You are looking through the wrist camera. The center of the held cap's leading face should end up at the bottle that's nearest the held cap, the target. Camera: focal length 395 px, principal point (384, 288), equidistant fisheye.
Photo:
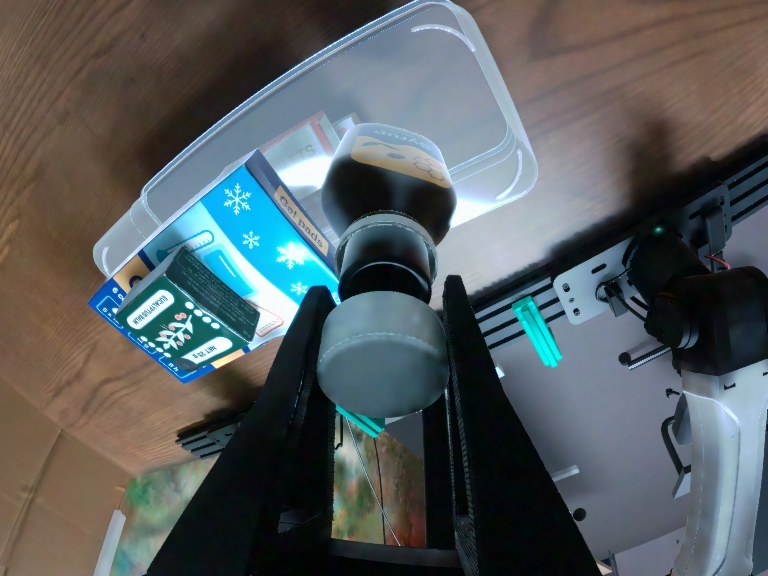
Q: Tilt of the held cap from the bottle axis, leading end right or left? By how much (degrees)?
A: Left, 0.7°

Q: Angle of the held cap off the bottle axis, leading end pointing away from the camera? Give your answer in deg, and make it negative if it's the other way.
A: 1.0

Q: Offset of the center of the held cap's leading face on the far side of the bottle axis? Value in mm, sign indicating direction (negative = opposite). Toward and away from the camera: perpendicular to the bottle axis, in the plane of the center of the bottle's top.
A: 5.2

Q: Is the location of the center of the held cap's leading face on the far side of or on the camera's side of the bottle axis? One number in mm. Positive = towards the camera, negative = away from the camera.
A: -5.2

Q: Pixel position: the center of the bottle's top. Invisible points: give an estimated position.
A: (384, 294)

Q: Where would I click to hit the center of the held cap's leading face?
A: (383, 339)

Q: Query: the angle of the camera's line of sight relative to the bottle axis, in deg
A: 38.5°

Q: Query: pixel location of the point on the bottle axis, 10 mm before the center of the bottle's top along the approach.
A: (383, 320)

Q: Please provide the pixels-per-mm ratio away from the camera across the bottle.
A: 3.0

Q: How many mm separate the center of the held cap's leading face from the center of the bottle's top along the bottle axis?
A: 11.4 mm

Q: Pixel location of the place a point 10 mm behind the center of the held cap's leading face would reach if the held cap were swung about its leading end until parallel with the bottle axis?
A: (382, 370)

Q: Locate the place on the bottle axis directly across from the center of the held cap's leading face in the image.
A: (383, 324)

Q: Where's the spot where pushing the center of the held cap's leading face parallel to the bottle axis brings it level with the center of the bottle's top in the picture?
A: (384, 309)
